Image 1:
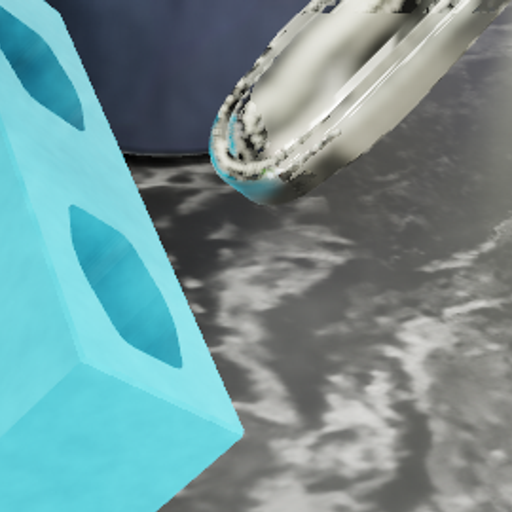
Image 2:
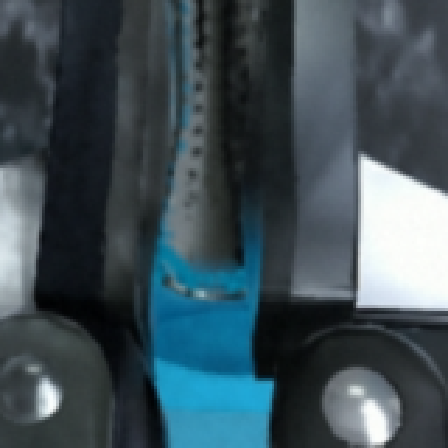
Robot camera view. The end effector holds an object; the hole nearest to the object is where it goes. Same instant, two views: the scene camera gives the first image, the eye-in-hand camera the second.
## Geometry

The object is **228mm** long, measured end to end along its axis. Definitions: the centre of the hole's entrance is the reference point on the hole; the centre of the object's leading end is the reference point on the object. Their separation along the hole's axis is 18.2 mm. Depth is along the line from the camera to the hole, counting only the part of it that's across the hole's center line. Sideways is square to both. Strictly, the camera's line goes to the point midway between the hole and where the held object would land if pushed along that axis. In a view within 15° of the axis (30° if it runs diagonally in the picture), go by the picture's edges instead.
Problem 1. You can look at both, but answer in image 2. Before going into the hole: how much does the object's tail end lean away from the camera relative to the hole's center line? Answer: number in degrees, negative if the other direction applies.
0
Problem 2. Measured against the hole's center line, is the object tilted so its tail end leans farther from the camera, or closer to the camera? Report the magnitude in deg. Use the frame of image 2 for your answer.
0°
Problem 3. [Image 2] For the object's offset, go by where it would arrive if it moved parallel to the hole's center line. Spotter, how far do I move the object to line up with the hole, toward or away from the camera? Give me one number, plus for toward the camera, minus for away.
+1.6 mm
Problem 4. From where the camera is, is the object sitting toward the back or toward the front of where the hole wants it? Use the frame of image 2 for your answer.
back
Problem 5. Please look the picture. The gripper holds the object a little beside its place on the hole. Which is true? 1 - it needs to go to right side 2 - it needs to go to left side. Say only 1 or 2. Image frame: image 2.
1
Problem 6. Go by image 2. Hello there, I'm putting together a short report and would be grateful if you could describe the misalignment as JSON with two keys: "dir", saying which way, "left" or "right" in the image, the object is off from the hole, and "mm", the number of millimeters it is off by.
{"dir": "left", "mm": 2.6}
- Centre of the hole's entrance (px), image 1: (125, 284)
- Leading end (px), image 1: (227, 179)
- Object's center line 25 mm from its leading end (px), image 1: (379, 37)
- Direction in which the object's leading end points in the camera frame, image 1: [-0.76, 0.60, 0.26]
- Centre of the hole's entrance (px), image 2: (234, 325)
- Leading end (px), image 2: (215, 278)
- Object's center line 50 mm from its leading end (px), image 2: (216, 141)
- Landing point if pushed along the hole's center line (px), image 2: (217, 315)
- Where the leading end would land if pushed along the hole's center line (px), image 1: (128, 275)
